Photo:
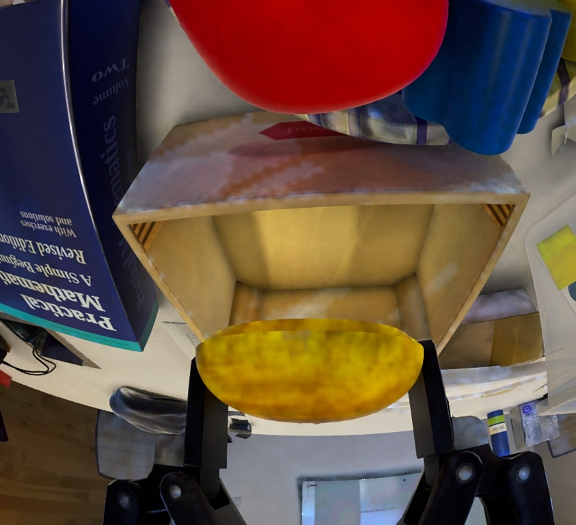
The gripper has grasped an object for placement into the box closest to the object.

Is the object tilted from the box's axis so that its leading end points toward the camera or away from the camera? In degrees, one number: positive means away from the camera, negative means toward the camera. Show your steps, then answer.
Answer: If it were straight, the object would be seen about 66° from end-on
It's seen about 77° from end-on
Its rear end leans 77 - 66 = 11° away from the camera, so its leading end points toward the camera
=> -11

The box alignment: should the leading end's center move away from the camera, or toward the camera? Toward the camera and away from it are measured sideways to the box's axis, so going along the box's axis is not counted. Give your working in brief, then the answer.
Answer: Leading end at (309, 348), box at (325, 318)
Gap along the axis ≈ 24.3 mm
Pushed straight in, it lands at (309, 287)
Its miss has a component of 31.6 px toward the camera
Scale that way ≈ 1.34 px/mm
Offset = 31.6 / 1.34 = 23.6 mm
=> Away

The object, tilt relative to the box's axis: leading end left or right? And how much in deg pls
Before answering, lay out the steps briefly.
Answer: Leading end at (309, 348)
20 mm back along its center line: (309, 410)
If it were straight, that would be at (308, 409)
The difference has a component of 0.0 px right
At about 3.34 px/mm, that's 0.0 / 3.34 = 0.0 mm
Its rear end leans asin(0.0 / 20) = 0° that way
=> 0°

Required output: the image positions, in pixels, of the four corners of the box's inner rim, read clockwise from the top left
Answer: (125, 223), (516, 203), (428, 361), (229, 368)

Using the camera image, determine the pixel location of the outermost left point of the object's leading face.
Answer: (210, 346)

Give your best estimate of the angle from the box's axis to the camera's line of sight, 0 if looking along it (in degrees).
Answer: 61°

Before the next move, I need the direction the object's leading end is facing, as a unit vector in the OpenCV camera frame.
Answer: [0.00, -0.88, 0.48]
